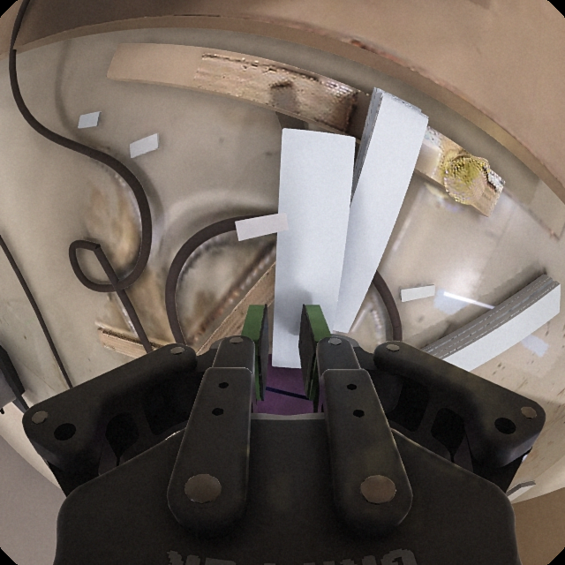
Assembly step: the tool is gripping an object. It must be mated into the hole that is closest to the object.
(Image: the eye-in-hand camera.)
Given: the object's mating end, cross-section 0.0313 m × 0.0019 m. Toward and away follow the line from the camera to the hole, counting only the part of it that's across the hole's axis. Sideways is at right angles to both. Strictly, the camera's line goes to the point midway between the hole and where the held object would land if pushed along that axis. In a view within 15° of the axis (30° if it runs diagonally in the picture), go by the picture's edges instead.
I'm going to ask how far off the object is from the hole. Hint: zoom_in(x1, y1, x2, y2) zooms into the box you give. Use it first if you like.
zoom_in(200, 140, 480, 420)
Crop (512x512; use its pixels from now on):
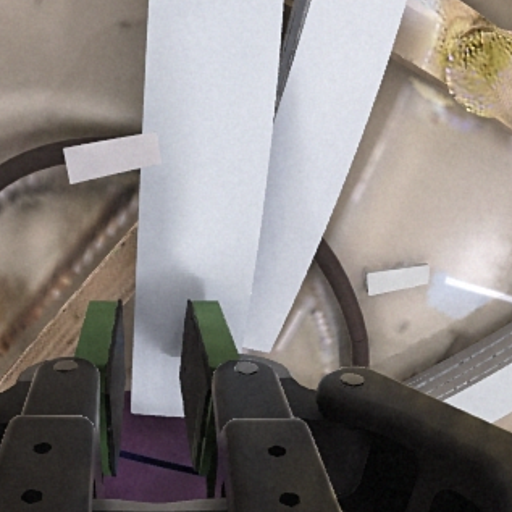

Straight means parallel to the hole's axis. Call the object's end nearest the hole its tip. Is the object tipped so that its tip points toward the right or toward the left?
Its tip points toward the right.

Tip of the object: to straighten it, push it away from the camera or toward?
Away

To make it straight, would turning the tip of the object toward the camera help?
No

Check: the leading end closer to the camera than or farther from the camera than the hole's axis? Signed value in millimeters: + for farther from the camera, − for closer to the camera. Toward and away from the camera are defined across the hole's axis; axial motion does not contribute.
+14.0

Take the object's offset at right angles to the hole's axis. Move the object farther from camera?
No
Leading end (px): (180, 416)
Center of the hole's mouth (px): (166, 465)
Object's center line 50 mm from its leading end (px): (193, 264)
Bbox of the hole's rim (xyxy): [114, 449, 216, 479]
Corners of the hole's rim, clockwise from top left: (116, 449), (216, 472), (216, 479), (114, 455)
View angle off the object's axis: 54.0 deg
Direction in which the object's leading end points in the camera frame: [-0.05, 0.95, 0.31]
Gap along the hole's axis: 7.6 mm
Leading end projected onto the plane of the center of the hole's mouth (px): (172, 431)
